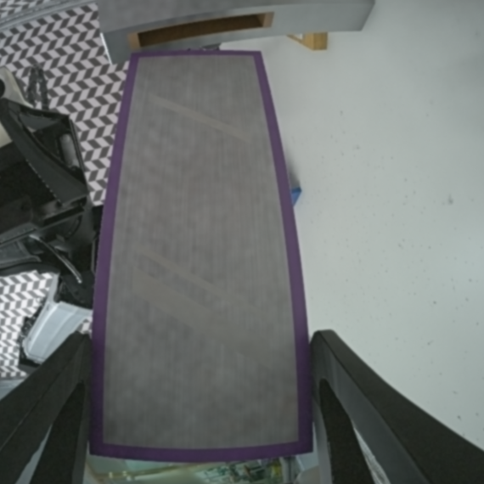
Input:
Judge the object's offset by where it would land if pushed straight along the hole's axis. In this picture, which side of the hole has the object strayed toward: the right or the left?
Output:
It has strayed toward the left.
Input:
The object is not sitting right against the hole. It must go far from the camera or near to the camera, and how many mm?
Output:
Near to the camera, by 6.3 mm.
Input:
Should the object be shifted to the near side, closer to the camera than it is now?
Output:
Yes
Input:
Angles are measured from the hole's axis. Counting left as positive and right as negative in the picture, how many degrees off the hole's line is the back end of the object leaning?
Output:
10.2°
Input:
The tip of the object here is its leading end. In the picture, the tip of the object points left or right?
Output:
right
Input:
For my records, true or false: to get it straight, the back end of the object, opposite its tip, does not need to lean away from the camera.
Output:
False
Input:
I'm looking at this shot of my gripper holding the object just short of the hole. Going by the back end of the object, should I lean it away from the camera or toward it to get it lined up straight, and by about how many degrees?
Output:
Away from the camera, 13.1°
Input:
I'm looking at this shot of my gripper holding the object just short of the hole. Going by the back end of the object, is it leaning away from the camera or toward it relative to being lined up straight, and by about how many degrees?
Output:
Toward the camera, 13.1°
